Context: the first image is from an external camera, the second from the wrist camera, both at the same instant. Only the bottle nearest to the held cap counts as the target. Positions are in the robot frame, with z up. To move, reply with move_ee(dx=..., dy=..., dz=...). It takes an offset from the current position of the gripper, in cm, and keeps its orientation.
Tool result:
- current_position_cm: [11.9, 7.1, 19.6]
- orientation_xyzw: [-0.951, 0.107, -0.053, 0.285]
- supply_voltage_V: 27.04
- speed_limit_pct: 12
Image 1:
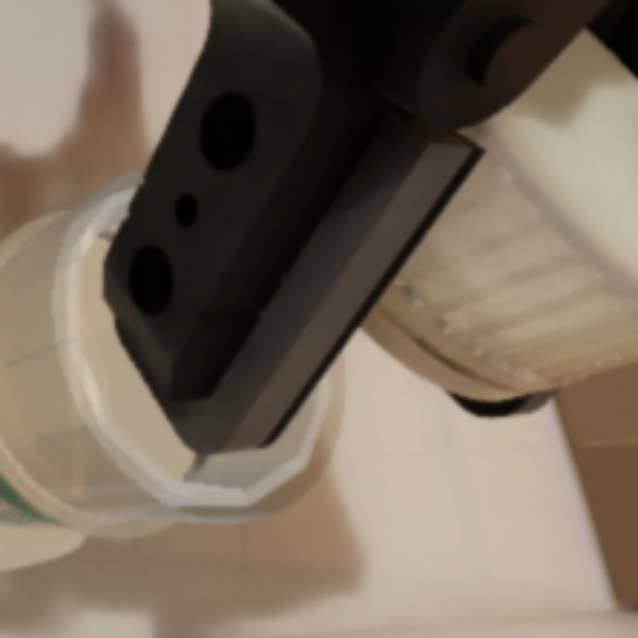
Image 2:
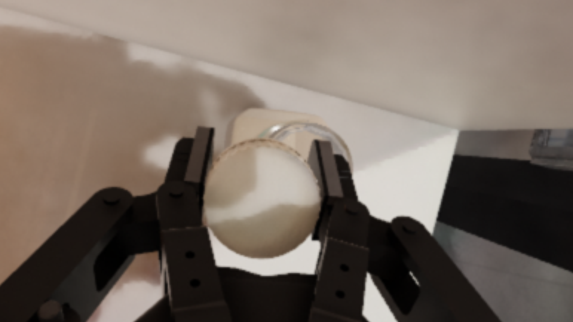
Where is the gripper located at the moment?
[11.9, 7.1, 19.6]
